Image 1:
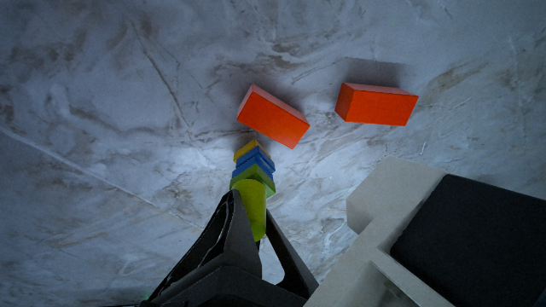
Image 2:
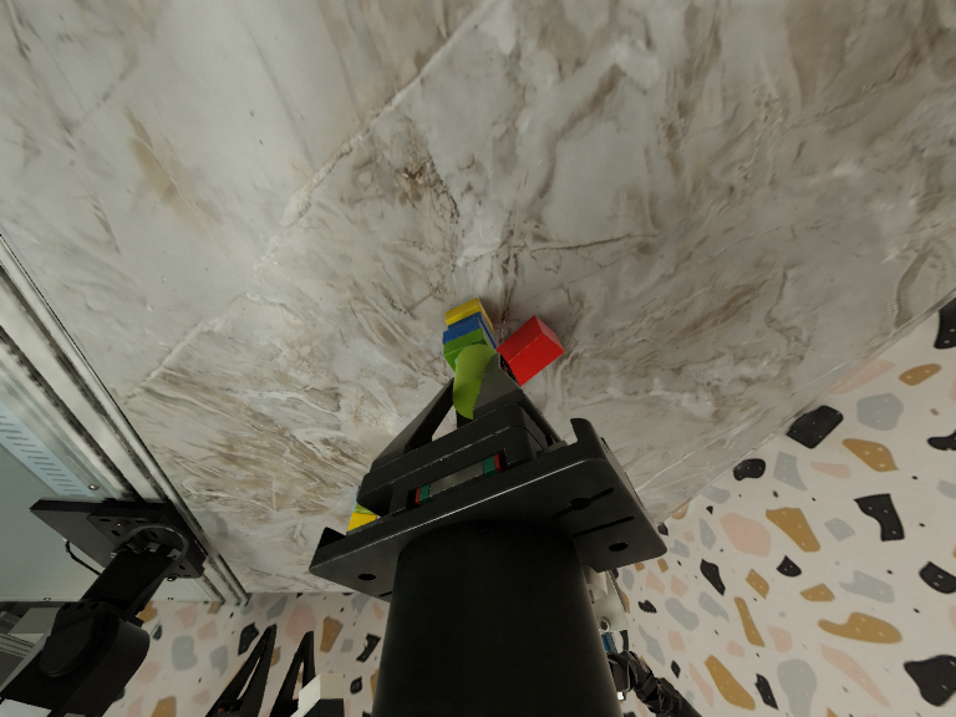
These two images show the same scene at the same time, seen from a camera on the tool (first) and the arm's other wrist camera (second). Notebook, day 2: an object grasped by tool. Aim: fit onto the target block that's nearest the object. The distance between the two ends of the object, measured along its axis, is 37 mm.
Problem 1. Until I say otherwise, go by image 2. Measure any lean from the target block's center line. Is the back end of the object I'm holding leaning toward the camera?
Yes.

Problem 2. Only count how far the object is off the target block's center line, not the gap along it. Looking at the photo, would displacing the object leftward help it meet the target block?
Yes

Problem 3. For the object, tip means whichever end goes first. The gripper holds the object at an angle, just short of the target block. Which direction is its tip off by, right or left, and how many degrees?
Right, 4 degrees

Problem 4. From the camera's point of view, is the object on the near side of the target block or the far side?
The near side.
